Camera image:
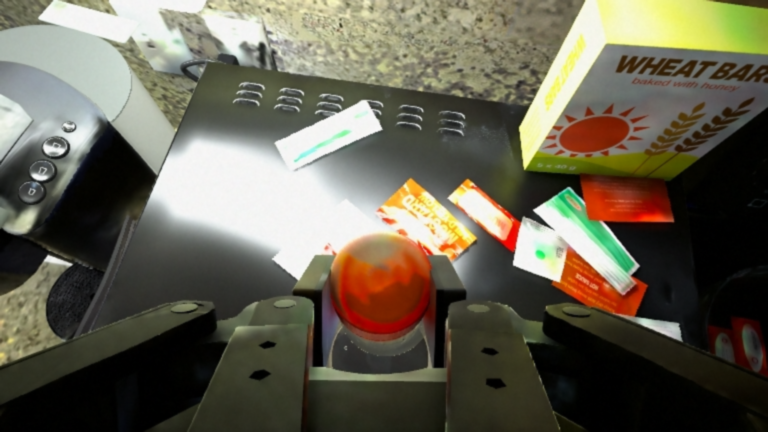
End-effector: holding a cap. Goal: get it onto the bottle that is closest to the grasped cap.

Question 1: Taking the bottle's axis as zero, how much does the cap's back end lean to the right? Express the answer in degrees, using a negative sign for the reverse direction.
0
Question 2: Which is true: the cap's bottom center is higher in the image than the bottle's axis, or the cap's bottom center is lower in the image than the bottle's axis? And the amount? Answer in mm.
0 mm
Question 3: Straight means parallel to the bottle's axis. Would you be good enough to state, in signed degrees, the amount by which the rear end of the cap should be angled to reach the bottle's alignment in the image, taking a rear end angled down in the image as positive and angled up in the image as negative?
-3°
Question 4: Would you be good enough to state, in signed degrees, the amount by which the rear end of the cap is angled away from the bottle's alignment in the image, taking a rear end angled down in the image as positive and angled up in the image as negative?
+3°
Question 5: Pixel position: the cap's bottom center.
(380, 291)
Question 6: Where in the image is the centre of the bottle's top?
(385, 306)
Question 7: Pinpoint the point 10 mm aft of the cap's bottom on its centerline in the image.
(381, 284)
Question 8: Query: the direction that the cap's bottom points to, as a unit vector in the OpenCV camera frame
[-0.02, 0.36, 0.93]
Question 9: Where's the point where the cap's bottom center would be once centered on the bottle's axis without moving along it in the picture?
(387, 292)
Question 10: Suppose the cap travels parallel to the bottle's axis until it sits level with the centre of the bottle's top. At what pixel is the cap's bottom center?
(380, 305)
